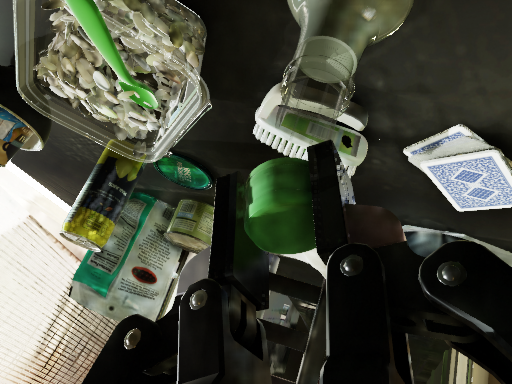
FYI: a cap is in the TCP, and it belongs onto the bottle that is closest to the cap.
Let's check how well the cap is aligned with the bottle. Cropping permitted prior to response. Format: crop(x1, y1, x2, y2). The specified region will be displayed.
crop(180, 50, 390, 260)
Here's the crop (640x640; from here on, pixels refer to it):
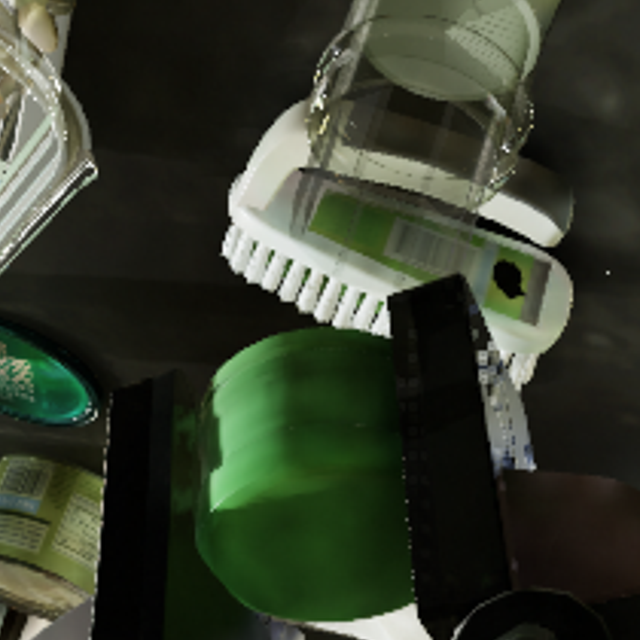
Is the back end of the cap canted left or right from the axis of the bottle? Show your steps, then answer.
Leading end at (323, 414)
10 mm back along its center line: (327, 490)
If it were straight, that would be at (295, 500)
The difference has a component of 26.9 px right
At about 10.28 px/mm, that's 26.9 / 10.28 = 2.6 mm
Its back end leans asin(2.6 / 10) = 15° that way, so its leading end points left
=> Right
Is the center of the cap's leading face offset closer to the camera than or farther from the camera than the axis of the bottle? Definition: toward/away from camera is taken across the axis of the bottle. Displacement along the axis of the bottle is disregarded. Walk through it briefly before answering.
Leading end at (323, 414), bottle at (376, 241)
Gap along the axis ≈ 20.5 mm
Pushed straight on, it lands at (376, 254)
Its miss has a component of 12.2 px farther from the camera
Scale that way ≈ 5.36 px/mm
Offset = 12.2 / 5.36 = 2.3 mm
=> Farther
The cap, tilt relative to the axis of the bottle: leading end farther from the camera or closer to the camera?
Farther
